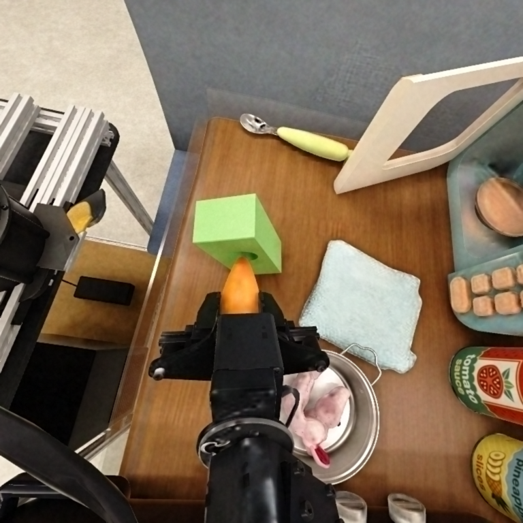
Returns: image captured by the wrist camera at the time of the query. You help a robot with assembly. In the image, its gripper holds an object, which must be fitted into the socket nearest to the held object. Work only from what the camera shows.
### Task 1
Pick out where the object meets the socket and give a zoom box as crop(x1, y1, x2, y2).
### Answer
crop(190, 220, 300, 330)
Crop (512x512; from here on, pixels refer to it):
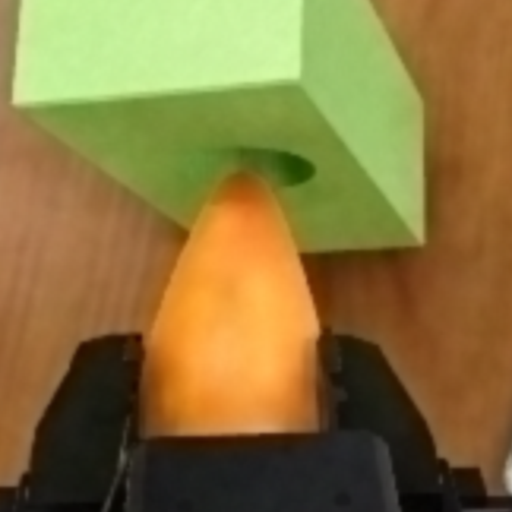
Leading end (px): (244,171)
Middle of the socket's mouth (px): (246,169)
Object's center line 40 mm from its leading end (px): (234,404)
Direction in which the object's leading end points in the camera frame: [0.02, -0.96, 0.27]
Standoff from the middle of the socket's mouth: 2.7 mm
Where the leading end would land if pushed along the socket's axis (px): (244,156)

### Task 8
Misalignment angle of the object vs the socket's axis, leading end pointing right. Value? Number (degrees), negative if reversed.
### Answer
1

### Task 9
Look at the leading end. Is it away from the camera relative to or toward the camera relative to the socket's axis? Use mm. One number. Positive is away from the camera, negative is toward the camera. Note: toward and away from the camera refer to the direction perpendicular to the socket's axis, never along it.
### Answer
-7.5

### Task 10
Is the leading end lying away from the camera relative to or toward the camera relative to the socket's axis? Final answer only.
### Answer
Toward
